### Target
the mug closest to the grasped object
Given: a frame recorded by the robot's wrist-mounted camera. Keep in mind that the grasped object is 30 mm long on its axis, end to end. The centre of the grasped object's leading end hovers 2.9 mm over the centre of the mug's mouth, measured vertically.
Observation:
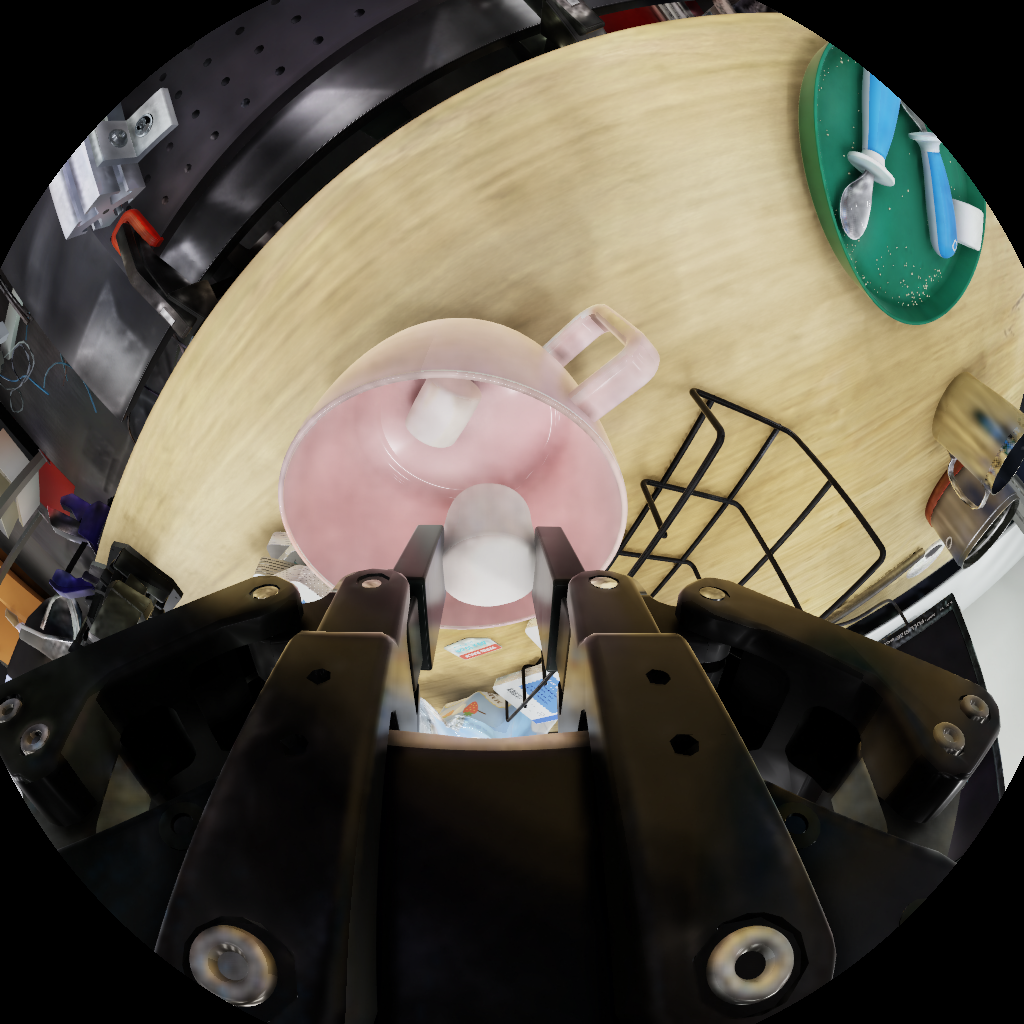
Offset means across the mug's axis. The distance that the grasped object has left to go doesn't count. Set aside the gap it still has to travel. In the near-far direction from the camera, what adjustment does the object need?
Move it farther from the camera.
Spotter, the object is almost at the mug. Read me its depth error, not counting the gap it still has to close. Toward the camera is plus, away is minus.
+12.2 mm
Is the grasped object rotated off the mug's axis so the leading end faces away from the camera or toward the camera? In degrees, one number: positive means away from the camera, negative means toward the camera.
+12
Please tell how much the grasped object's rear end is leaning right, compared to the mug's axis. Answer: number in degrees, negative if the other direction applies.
0
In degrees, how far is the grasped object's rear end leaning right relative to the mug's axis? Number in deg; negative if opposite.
0
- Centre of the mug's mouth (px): [449, 533]
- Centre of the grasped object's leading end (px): [487, 516]
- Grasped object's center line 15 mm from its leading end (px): [488, 543]
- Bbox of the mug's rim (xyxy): [287, 372, 619, 620]
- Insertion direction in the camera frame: [-0.04, -0.69, 0.72]
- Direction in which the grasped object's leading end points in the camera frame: [-0.06, -0.53, 0.85]
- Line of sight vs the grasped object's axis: 32 degrees
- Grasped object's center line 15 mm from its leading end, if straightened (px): [487, 550]
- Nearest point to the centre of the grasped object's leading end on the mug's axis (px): [449, 539]
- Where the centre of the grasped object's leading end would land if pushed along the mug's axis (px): [487, 510]
